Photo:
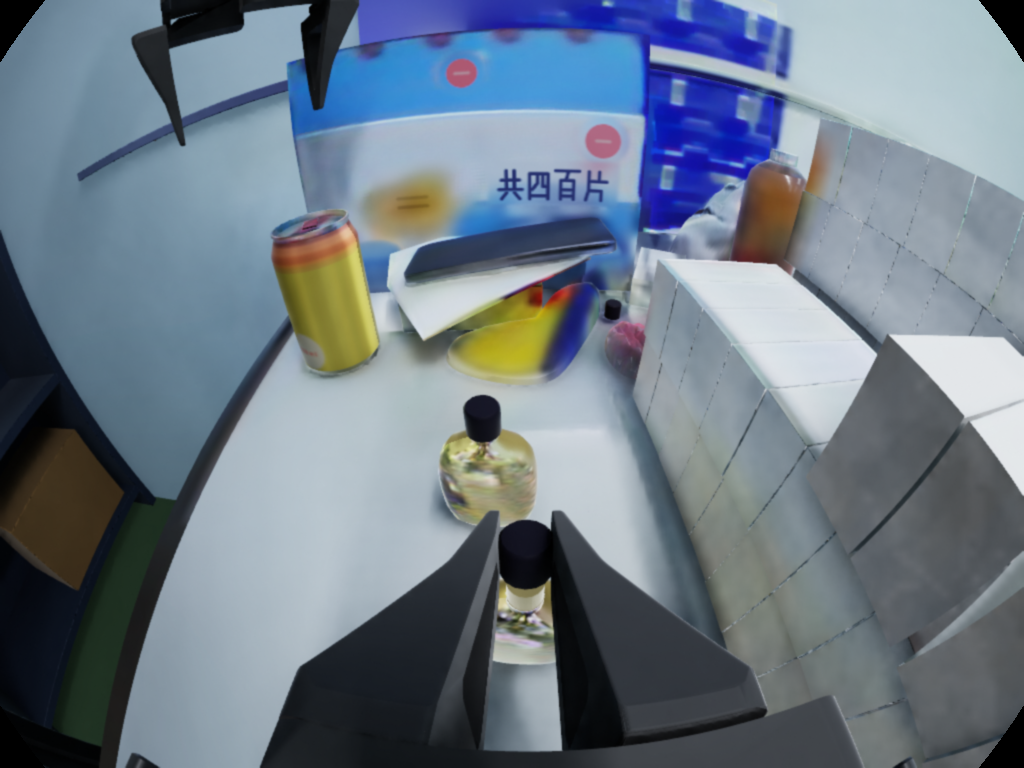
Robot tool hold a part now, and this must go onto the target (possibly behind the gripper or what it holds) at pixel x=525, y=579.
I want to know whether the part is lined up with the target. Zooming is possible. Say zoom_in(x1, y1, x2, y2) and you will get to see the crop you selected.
zoom_in(460, 530, 560, 630)
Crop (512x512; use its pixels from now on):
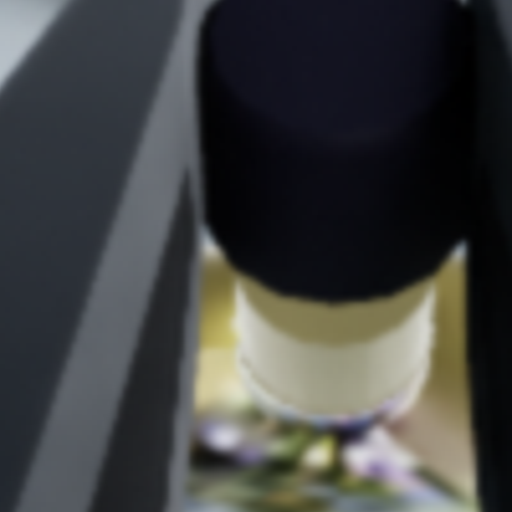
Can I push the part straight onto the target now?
Not yet. Tilt the part's tail end 13 deg towards the camera, pivoting on its lower end. Move the part 2 mm towards the camera. Then guide it straight on.
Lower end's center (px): (337, 201)
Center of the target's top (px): (335, 254)
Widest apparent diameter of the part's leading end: 275 px
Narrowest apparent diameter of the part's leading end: 209 px
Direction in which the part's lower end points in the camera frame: [0.01, 0.89, 0.45]
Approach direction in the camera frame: [0.02, 0.77, 0.64]
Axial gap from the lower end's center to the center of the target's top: 3 mm
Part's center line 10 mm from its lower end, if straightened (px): (338, 122)
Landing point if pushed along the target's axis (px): (337, 224)
